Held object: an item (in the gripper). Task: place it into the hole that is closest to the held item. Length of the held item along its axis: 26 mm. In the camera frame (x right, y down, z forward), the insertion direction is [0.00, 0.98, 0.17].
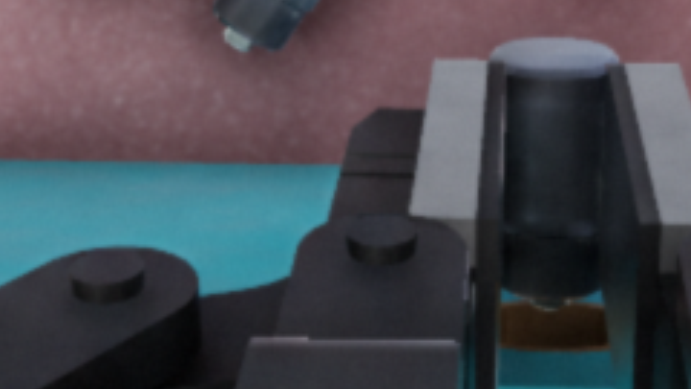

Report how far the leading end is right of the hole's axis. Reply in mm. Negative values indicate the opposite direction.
-0.4
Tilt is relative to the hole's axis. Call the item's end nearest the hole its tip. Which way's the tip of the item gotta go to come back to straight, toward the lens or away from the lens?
Toward
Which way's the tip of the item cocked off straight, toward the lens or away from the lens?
Away
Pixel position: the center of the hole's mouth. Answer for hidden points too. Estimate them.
[553, 325]
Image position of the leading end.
[549, 302]
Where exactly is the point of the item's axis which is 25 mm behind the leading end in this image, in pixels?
[553, 67]
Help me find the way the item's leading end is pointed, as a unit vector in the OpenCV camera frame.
[0.01, 0.94, 0.33]
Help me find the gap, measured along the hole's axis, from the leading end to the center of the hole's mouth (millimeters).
2.5 mm
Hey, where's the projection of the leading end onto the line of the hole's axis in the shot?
[553, 301]
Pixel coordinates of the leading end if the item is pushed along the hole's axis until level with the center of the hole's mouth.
[549, 326]
